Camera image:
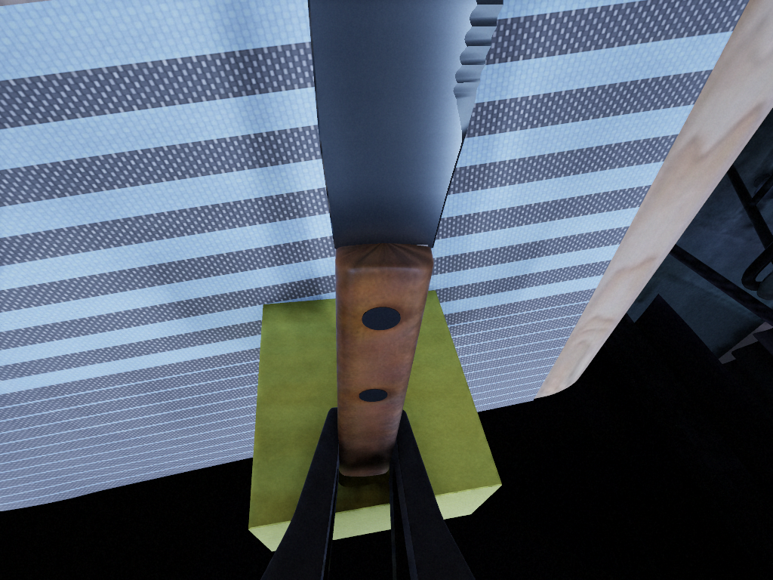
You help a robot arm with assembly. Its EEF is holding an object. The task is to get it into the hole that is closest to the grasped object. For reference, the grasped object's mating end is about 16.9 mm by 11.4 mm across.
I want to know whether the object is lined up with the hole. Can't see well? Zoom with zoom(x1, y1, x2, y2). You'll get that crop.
zoom(310, 340, 460, 490)
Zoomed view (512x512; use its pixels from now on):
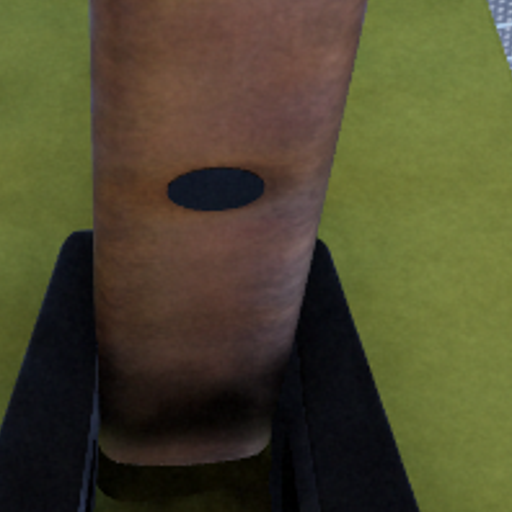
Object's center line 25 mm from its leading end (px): [189, 318]
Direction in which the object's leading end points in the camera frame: [-0.07, 0.65, 0.75]
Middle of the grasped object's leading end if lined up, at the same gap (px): [198, 390]
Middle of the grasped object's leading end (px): [181, 409]
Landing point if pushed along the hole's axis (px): [180, 421]

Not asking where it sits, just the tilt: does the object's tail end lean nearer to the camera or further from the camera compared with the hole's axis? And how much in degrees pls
Nearer, 1 degree

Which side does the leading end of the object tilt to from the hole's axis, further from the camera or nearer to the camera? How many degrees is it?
Further, 1 degree

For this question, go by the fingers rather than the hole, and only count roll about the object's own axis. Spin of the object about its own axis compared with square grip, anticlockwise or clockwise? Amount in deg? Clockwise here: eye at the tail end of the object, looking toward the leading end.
Anticlockwise, 2 degrees
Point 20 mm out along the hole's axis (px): [204, 329]

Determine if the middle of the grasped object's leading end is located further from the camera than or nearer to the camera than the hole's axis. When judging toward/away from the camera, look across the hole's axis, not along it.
Nearer

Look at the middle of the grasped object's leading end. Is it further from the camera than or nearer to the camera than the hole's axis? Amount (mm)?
Nearer, 1.9 mm

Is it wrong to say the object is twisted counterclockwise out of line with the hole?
Yes

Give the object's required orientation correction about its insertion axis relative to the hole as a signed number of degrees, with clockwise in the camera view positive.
-6°
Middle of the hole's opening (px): [197, 402]
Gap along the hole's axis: 3.9 mm

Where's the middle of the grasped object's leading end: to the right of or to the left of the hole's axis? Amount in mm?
Left, 1.5 mm

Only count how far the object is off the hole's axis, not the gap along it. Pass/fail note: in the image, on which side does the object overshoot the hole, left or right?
Left
